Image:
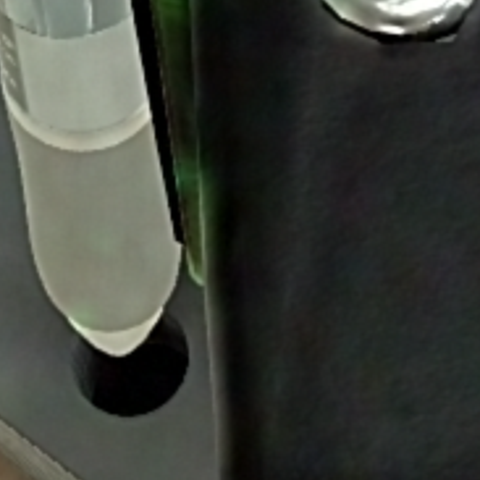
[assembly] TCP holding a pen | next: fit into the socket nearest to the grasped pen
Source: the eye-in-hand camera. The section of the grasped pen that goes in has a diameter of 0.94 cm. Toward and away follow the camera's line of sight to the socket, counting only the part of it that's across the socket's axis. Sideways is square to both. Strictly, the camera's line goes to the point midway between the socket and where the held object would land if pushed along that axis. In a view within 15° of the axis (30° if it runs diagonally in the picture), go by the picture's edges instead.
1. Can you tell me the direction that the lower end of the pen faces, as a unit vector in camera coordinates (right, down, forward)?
[0.04, 0.54, 0.84]
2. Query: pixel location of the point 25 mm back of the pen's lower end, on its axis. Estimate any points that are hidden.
(103, 223)
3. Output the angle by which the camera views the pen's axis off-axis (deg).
19
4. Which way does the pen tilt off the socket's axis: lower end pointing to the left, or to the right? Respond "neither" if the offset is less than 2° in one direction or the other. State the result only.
left
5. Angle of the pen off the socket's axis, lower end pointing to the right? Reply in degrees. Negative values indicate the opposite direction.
-6
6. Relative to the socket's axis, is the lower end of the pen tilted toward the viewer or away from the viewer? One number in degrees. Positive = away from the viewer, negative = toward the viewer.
-1
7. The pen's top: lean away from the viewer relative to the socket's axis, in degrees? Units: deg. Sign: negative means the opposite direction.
1
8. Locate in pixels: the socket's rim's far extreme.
(104, 302)
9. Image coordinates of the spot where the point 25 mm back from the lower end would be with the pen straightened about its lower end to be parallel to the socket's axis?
(76, 243)
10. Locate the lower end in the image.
(118, 336)
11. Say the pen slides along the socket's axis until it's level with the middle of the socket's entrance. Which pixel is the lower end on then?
(128, 357)
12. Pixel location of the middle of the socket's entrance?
(128, 355)
